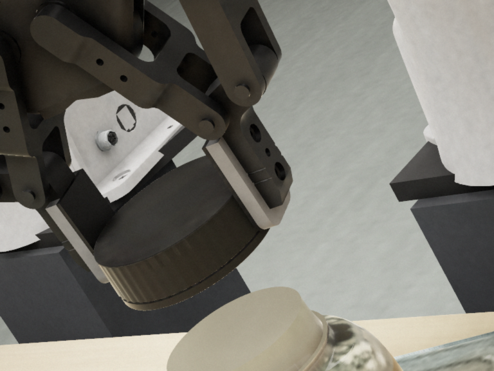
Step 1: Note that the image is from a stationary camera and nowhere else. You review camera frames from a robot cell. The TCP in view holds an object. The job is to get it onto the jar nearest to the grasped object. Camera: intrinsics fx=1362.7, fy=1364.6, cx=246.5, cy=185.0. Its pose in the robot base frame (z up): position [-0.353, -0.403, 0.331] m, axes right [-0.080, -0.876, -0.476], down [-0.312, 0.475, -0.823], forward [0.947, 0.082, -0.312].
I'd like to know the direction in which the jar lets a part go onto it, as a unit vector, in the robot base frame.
[0.00, 0.00, -1.00]
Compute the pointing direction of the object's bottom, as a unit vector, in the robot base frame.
[0.07, -0.05, -1.00]
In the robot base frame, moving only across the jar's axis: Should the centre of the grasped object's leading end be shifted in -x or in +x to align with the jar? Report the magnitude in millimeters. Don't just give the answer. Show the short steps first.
Move right ≈ -4.6 mm, along [0.15, -0.99, 0.00]
Move away from the camera ≈ -0.7 mm, along [0.99, 0.15, 0.00]
x: -4.6 × 0.15 + -0.7 × 0.99 = -1.4 mm
Final answer: -x, 1.4 mm
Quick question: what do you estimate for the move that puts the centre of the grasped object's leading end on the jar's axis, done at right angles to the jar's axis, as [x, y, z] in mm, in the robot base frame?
[-1.4, 4.5, 0.0]
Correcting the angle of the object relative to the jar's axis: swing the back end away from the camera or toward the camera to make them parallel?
away
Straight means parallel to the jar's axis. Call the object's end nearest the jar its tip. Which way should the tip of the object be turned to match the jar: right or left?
Left
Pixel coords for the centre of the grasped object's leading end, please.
[198, 249]
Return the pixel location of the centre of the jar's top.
[233, 333]
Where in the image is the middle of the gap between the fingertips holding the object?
[193, 237]
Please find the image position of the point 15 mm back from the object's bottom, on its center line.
[175, 217]
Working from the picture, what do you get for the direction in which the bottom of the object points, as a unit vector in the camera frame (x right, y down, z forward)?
[0.51, 0.77, 0.37]
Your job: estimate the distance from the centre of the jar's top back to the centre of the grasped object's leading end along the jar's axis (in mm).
33.6 mm
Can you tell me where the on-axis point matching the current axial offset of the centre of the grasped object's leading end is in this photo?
[187, 257]
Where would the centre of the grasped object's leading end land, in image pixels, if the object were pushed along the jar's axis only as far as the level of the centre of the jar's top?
[243, 325]
